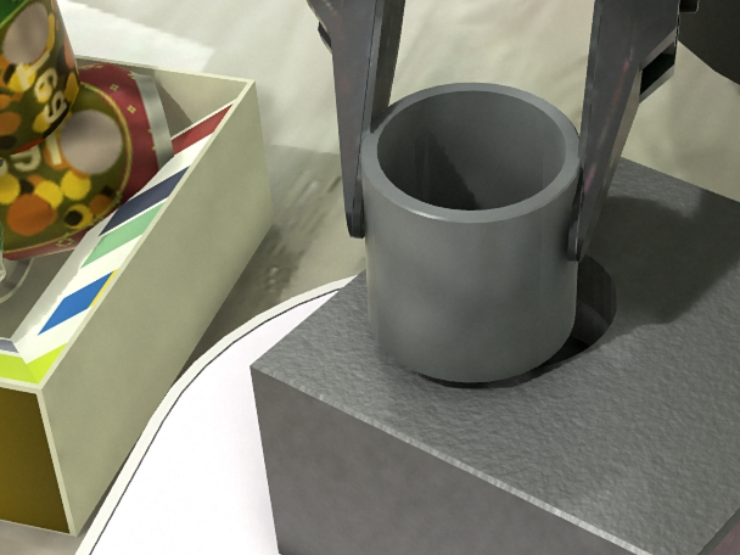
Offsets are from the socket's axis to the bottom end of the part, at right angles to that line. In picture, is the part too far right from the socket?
No
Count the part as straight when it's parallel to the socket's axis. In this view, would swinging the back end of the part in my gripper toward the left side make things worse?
No
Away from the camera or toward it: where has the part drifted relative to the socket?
Toward it
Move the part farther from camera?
Yes
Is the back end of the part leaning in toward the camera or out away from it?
toward
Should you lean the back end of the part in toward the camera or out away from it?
away
